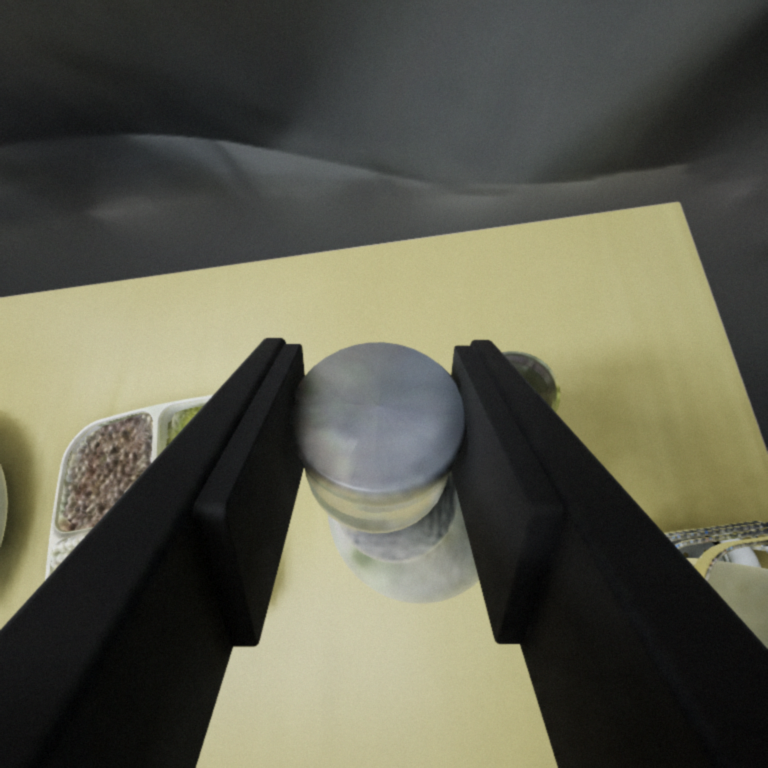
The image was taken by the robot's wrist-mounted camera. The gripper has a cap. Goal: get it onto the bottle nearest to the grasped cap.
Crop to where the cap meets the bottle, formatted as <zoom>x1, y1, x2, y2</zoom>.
<zoom>280, 330, 600, 650</zoom>
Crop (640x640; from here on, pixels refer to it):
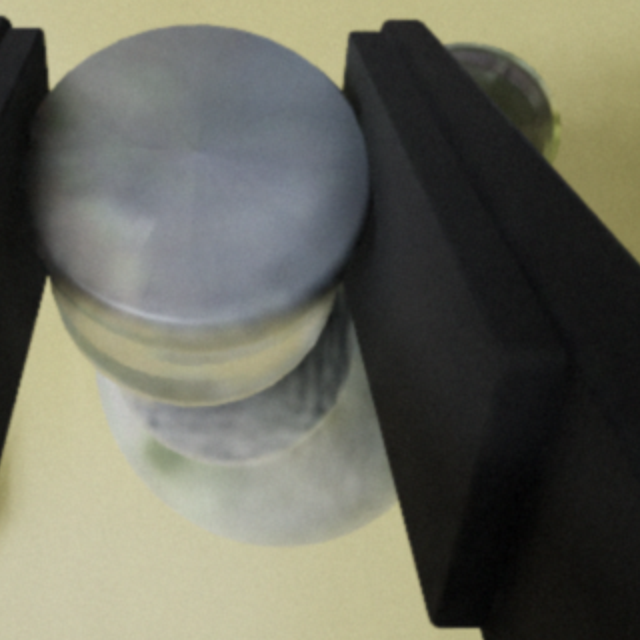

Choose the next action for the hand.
Swing the cap's rear end 10 degrees left and 16 degrees down in the image, pivoting on its leading end. Move the cap 3 mm right and 6 mm down in the image. Then push it straight on.
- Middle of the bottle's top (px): [227, 328]
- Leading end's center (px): [194, 264]
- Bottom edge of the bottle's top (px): [228, 467]
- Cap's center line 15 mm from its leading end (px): [196, 195]
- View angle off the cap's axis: 23 degrees

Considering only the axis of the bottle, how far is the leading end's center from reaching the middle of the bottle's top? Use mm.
Can't tell exactly when looking along the axis: about 2 to 13 mm. A side view would help.
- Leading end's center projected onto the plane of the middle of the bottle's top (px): [204, 271]
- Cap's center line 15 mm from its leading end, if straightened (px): [164, 242]
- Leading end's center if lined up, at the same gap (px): [219, 326]
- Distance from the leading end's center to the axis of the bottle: 7 mm
